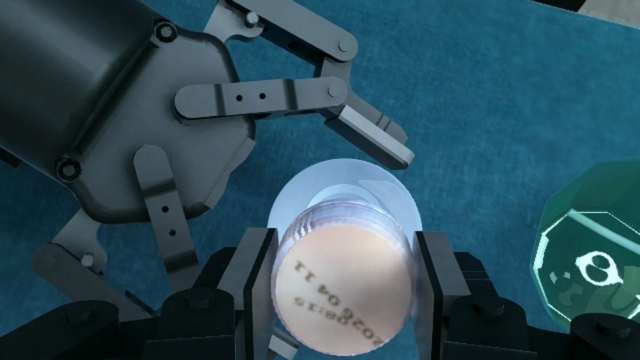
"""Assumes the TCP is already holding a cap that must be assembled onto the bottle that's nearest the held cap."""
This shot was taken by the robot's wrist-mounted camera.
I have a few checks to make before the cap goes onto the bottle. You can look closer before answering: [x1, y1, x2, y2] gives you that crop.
[140, 40, 460, 360]
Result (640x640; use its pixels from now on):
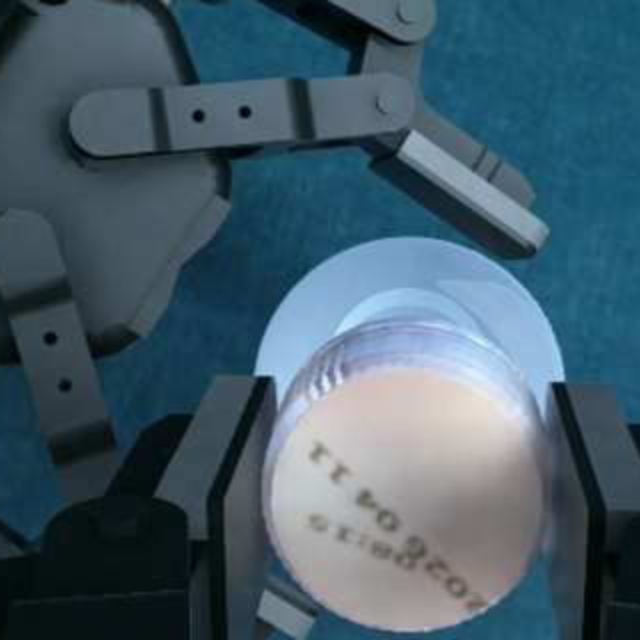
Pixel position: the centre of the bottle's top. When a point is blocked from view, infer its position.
[408, 367]
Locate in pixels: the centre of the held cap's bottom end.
[409, 448]
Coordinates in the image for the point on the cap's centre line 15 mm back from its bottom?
[407, 489]
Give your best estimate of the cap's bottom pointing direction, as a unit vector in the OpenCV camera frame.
[0.05, -0.16, 0.99]
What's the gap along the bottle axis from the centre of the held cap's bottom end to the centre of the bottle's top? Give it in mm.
Can't tell exactly from nearly end-on: roughly 29 to 49 mm. A side view would help.
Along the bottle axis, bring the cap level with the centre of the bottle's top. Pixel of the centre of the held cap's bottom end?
[406, 471]
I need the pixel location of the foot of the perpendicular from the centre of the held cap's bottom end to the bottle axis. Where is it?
[412, 321]
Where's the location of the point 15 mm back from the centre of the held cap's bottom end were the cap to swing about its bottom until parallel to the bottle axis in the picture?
[410, 436]
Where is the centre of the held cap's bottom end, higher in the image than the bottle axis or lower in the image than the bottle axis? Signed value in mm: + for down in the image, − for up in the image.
15.8
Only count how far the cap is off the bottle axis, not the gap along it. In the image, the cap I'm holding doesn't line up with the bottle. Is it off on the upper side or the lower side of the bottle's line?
lower
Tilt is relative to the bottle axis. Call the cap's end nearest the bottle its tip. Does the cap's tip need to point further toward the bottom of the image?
Yes
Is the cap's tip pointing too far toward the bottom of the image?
No
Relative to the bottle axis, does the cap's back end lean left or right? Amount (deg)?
left, 1.4°
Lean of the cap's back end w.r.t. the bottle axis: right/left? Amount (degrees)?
left, 1.4°
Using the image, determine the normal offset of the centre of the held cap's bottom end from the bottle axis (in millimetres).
15.8 mm
